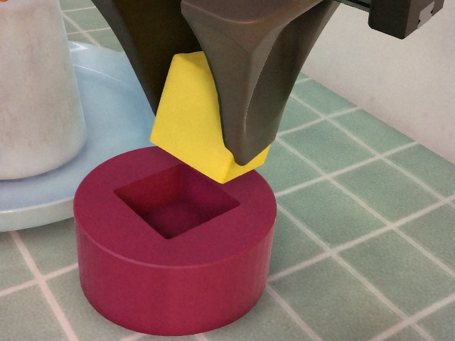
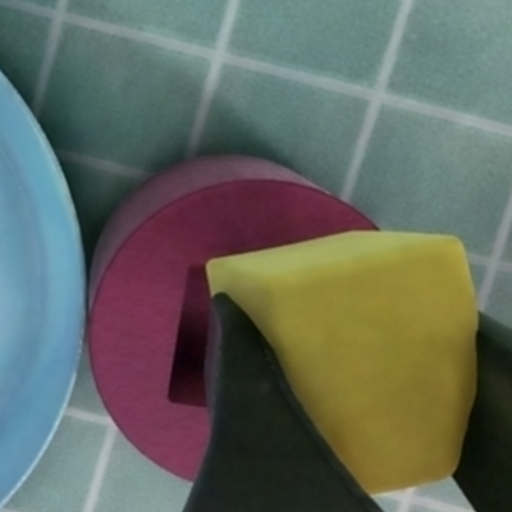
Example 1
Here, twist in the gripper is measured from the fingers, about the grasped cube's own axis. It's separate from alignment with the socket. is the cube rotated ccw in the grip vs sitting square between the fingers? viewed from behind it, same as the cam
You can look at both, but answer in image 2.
yes

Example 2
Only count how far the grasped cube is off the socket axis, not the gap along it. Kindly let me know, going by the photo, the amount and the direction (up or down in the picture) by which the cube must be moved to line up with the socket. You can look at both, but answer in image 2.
Down, 12.3 mm

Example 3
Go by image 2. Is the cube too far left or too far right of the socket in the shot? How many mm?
Right, 4.2 mm

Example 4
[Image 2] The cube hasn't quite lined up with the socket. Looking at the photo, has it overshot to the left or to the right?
It has overshot to the right.

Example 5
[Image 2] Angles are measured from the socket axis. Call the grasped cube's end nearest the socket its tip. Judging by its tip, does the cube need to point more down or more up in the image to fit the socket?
up

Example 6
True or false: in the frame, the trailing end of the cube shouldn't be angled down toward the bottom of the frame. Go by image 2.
False

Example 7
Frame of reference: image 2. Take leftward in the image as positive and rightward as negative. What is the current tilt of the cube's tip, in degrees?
5.6°

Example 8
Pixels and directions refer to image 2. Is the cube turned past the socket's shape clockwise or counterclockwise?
counterclockwise

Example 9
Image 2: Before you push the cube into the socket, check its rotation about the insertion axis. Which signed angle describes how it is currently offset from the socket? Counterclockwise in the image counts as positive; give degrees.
+16.0°

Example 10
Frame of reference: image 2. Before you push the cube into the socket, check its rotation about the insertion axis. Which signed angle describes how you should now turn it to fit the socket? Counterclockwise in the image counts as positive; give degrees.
-16.0°
